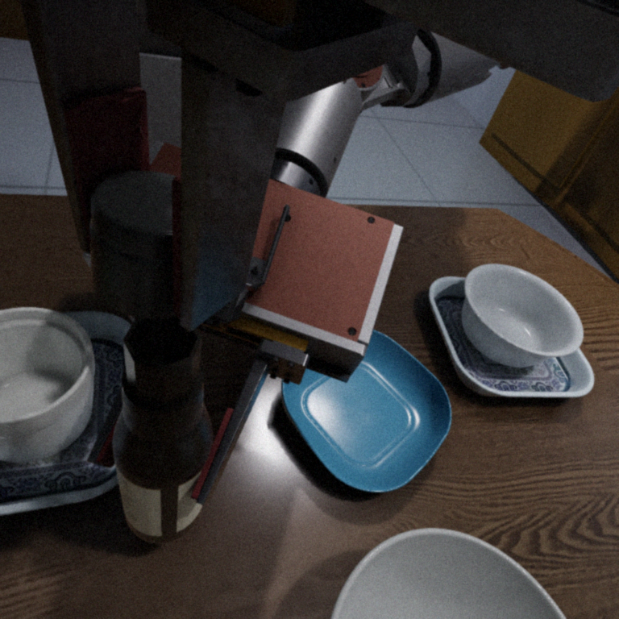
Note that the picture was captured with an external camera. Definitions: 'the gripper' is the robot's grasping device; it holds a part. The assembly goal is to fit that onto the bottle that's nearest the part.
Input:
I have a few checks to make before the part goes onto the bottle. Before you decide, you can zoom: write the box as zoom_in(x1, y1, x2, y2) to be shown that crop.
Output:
zoom_in(0, 120, 330, 450)
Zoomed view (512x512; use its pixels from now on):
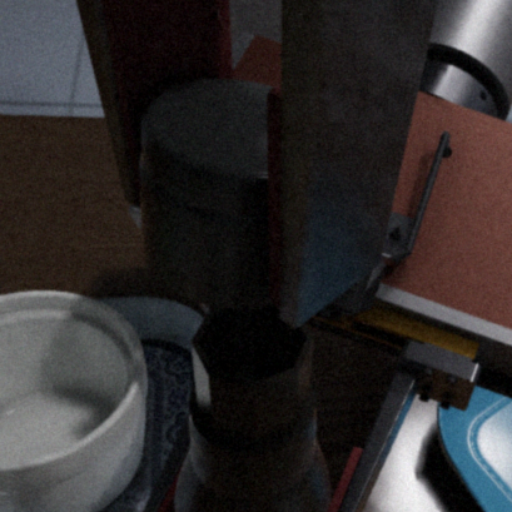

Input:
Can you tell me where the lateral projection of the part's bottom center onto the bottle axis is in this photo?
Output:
(252, 237)

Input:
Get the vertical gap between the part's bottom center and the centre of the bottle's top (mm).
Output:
31 mm

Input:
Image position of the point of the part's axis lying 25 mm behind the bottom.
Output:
(243, 132)

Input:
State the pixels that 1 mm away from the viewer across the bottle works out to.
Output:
3.6

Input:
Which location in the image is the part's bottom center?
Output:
(234, 248)

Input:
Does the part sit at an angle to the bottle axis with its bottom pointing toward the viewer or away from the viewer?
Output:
toward

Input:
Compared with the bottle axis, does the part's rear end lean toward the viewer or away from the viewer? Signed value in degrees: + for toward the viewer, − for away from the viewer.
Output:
-4

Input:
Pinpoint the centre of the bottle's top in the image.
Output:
(253, 339)

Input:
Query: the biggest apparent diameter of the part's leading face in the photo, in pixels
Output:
178 px

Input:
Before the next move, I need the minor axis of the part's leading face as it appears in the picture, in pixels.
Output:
110 px

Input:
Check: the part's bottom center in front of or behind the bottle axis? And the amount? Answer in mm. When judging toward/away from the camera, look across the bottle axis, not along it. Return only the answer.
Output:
in front, 3 mm

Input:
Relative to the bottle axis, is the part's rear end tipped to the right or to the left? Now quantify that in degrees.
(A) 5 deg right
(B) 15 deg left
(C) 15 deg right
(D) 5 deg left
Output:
A

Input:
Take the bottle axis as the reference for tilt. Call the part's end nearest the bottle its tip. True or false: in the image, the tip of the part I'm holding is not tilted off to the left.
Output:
False

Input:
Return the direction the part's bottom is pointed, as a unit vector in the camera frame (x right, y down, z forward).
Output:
[-0.28, 0.72, 0.64]

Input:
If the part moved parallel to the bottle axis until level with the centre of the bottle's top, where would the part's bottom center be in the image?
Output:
(238, 351)

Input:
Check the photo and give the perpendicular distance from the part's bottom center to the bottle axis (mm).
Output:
4 mm
